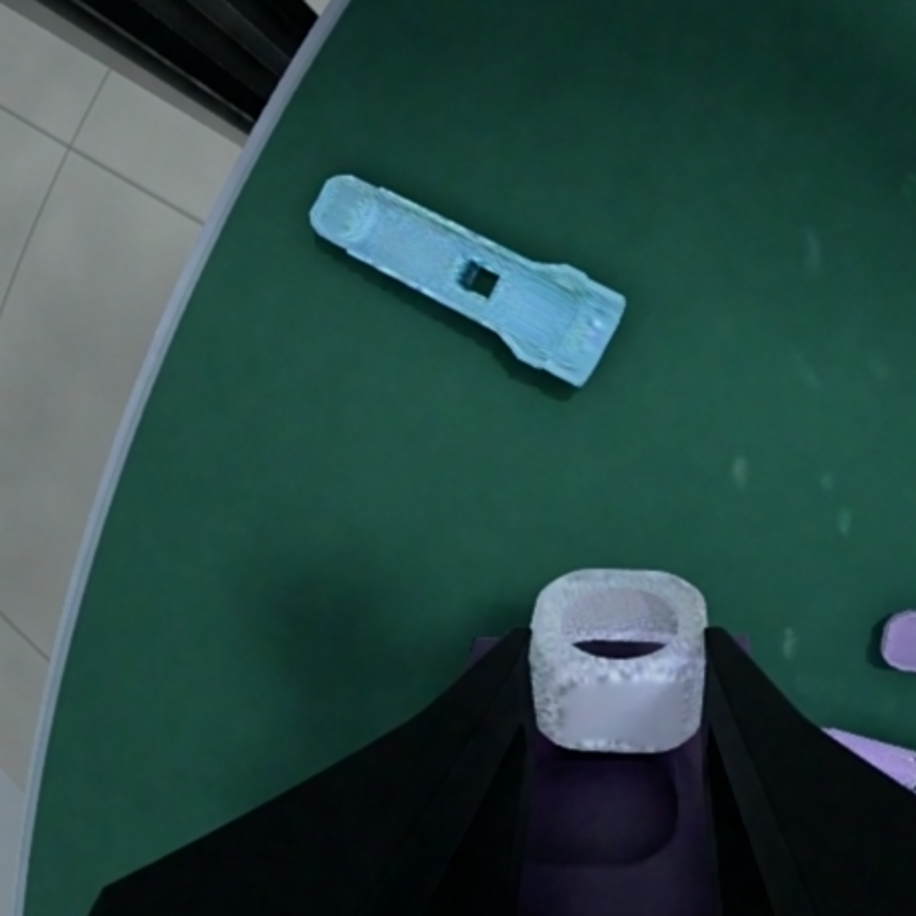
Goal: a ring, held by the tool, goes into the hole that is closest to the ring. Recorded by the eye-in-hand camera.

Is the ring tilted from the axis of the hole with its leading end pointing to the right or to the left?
left
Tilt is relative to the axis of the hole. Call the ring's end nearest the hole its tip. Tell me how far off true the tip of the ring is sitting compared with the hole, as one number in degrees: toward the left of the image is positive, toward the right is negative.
4°
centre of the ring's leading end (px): (619, 689)
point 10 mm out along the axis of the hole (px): (583, 756)
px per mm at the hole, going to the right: 6.1
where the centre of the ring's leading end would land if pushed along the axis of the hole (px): (624, 748)
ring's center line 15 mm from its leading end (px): (619, 620)
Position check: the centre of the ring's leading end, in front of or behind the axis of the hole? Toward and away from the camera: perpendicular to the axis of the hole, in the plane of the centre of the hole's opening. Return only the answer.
behind
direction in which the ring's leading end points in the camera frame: [0.01, 0.92, 0.39]
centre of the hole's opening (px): (588, 792)
